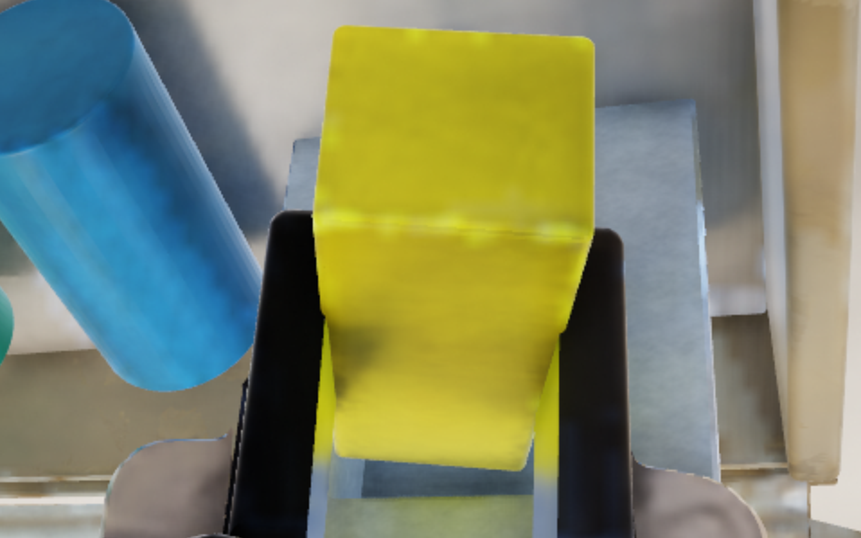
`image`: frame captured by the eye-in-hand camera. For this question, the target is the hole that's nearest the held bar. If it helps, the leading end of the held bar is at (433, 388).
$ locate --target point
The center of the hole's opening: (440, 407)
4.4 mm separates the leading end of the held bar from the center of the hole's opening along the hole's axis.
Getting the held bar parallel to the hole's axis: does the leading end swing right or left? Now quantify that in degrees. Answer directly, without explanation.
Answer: right, 10°
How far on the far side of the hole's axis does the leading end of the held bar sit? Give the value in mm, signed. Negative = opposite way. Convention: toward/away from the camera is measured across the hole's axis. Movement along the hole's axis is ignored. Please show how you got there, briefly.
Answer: Leading end at (433, 388), hole at (440, 407)
Gap along the axis ≈ 4.4 mm
Pushed straight in, it lands at (440, 406)
Its miss has a component of 1.5 px away from the camera
Scale that way ≈ 6.55 px/mm
Offset = 1.5 / 6.55 = 0.2 mm
So: 0.2
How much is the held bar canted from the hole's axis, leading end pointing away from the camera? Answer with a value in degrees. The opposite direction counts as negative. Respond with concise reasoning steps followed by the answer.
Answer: Leading end at (433, 388)
50 mm back along its center line: (452, 184)
If it were straight, that would be at (328, 124)
The difference has a component of 86.9 px towards the camera
At about 7.63 px/mm, that's 86.9 / 7.63 = 11.4 mm
Its back end leans asin(11.4 / 50) = 13° that way, so its leading end points away from the camera
So: 13
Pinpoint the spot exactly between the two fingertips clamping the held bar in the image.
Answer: (444, 268)
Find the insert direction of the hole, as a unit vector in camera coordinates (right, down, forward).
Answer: [0.27, 0.57, 0.78]
